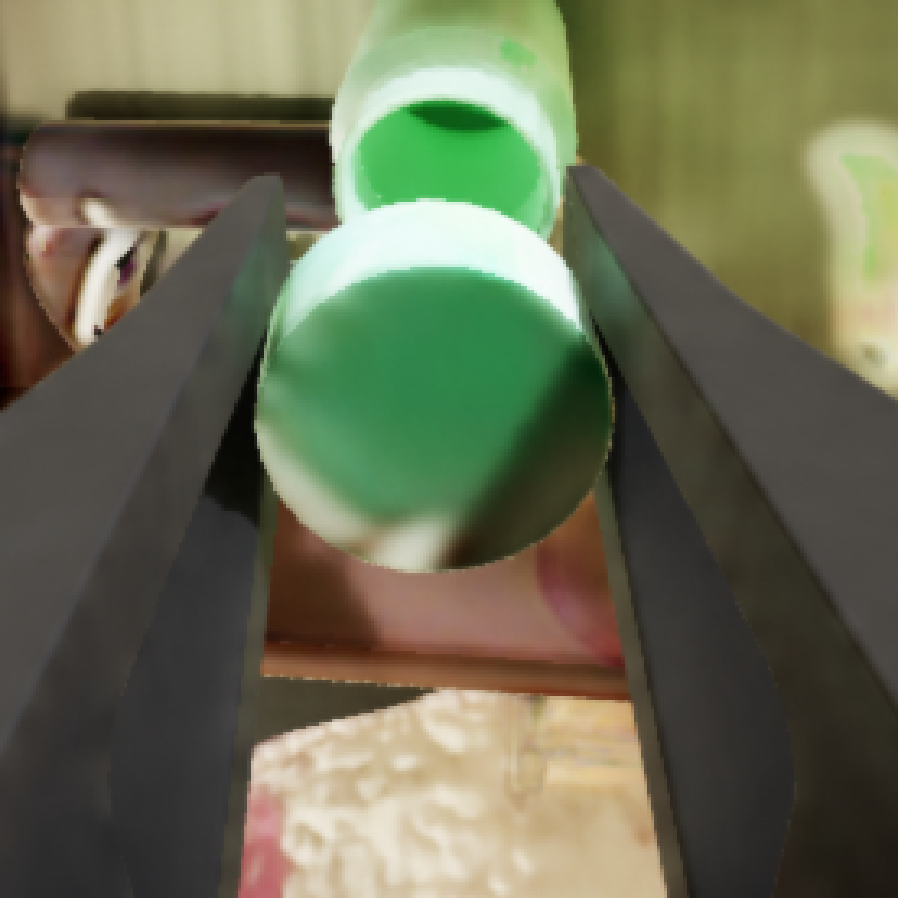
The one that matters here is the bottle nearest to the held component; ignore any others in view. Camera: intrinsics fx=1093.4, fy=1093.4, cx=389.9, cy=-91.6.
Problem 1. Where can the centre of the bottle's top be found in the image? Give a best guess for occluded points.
(444, 195)
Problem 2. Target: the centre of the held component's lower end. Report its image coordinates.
(430, 344)
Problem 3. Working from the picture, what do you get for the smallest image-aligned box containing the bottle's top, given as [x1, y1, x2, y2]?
[331, 89, 559, 294]
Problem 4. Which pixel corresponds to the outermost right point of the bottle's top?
(559, 213)
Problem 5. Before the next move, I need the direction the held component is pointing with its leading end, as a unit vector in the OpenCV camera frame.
[0.00, -0.23, 0.97]
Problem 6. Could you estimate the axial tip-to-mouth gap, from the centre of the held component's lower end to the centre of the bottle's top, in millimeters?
21.4
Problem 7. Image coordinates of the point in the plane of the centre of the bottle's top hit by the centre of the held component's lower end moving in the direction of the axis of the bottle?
(446, 222)
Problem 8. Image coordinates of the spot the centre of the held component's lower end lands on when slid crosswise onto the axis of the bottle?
(427, 312)
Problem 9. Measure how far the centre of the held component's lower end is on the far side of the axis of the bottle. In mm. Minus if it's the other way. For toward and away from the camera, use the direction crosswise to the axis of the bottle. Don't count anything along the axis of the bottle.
3.2
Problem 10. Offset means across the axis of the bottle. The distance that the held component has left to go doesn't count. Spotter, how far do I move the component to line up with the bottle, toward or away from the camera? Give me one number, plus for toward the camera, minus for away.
+3.2 mm
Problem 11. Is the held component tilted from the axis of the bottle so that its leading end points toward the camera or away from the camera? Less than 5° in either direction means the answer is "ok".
ok
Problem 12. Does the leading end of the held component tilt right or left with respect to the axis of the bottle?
left
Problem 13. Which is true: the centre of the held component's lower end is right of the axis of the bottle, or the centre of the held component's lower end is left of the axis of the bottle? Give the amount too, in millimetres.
0.6 mm right
